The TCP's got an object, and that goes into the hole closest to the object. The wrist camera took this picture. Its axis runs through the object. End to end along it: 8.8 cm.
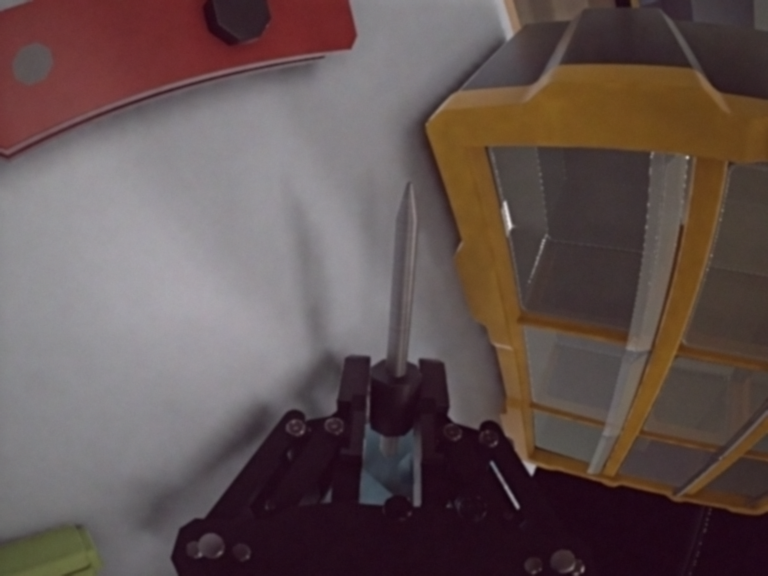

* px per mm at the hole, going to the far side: 2.1
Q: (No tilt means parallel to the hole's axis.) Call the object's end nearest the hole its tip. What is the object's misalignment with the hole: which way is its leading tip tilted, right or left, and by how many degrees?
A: Left, 8 degrees
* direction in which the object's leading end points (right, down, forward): [-0.05, 0.93, 0.37]
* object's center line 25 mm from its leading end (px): [393, 398]
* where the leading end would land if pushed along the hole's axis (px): [389, 463]
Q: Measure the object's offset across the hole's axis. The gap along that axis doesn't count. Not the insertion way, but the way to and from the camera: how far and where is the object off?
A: 3.6 mm too far from the camera
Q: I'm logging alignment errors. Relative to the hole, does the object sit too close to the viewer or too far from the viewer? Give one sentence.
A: It sits too far from the viewer.
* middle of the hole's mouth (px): [424, 468]
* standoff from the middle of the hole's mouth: 4.6 mm
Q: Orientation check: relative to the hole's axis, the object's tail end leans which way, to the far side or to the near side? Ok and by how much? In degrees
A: 1° to the near side
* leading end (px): [388, 454]
